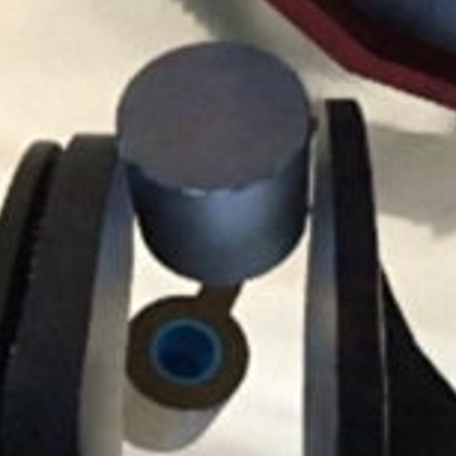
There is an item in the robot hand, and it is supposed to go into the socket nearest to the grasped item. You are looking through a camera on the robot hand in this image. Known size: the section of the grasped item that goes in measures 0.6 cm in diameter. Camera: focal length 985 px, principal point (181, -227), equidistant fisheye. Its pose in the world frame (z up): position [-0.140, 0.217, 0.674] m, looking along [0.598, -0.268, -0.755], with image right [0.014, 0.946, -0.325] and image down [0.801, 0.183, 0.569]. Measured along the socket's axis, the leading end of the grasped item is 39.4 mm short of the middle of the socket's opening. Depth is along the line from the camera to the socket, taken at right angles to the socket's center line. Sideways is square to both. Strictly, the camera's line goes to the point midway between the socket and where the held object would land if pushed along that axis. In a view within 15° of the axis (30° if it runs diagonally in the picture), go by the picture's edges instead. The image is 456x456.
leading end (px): (229, 278)
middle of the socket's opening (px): (185, 351)
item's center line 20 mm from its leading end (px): (221, 200)
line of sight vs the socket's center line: 18 degrees
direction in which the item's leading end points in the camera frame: [0.08, 0.83, 0.54]
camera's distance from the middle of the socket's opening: 17.1 cm
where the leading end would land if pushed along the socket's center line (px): (188, 360)

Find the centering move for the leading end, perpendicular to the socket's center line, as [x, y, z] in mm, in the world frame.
[-0.1, -0.8, -1.3]

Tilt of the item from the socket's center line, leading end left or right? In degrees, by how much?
14 degrees right

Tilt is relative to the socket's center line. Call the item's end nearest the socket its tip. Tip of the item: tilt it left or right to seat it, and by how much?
Left by 14°

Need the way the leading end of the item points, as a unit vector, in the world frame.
[1.00, 0.09, 0.04]

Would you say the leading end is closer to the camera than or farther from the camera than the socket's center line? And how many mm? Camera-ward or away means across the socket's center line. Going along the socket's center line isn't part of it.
1.2 mm closer

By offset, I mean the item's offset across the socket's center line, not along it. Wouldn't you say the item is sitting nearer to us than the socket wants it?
Yes

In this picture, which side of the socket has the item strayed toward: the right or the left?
It has strayed toward the right.

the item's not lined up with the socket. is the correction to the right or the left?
to the left

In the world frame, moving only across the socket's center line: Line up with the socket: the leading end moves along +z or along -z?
-z

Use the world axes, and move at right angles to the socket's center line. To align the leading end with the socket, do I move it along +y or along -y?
-y
